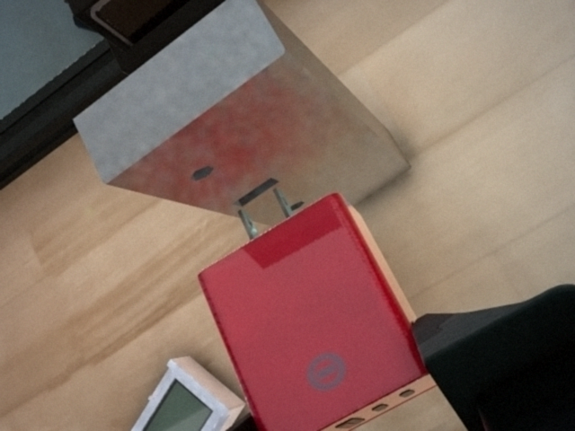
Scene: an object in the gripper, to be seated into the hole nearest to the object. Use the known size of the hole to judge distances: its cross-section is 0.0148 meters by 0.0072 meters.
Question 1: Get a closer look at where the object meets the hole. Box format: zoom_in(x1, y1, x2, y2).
zoom_in(140, 110, 390, 360)
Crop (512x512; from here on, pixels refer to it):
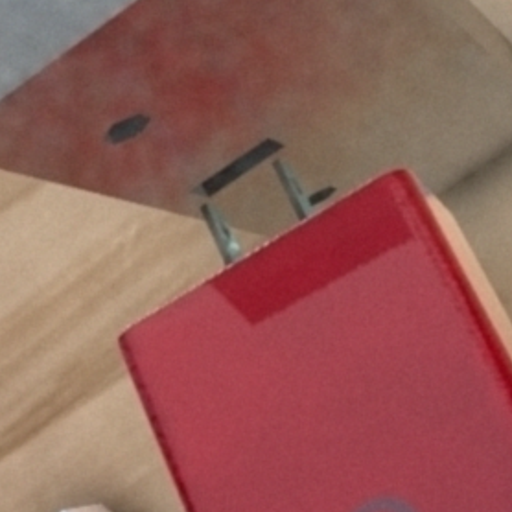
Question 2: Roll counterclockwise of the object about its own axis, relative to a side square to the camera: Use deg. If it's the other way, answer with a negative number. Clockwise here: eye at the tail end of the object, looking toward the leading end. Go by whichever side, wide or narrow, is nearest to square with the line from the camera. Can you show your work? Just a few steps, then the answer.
Across its leading end, its midline runs from x=206, y=209 to x=284, y=162
Square to the camera, that would run from x=203, y=206 to x=287, y=166
So it's rolled about 14° counterclockwise
Answer: 14
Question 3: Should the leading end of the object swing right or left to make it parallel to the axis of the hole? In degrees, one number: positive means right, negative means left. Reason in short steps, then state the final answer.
Leading end at x=245, y=186
50 mm back along its center line: x=387, y=487
If it were straight, that would be at x=408, y=486
The difference has a component of 18.6 px left
At about 7.35 px/mm, that's 18.6 / 7.35 = 2.5 mm
Its tail end leans asin(2.5 / 50) = 3° that way, so its leading end points right
Answer: -3
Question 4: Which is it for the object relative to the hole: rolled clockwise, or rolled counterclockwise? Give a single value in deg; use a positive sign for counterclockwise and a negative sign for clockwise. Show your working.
Across its leading end, its midline runs from x=206, y=209 to x=284, y=162
Matched to the hole, that would run from x=208, y=210 to x=283, y=161
So it's rolled about 4° clockwise
Answer: -4
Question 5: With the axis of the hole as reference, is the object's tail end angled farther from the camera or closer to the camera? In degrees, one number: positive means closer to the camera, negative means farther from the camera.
9
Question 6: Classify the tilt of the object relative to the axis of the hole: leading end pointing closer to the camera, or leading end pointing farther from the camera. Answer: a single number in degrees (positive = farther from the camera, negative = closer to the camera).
9
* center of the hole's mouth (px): x=237, y=168
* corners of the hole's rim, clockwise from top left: x=188, y=191, x=268, y=137, x=286, y=145, x=208, y=197
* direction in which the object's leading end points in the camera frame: [-0.40, -0.81, 0.43]
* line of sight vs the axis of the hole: 71 degrees
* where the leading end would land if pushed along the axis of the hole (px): x=235, y=168
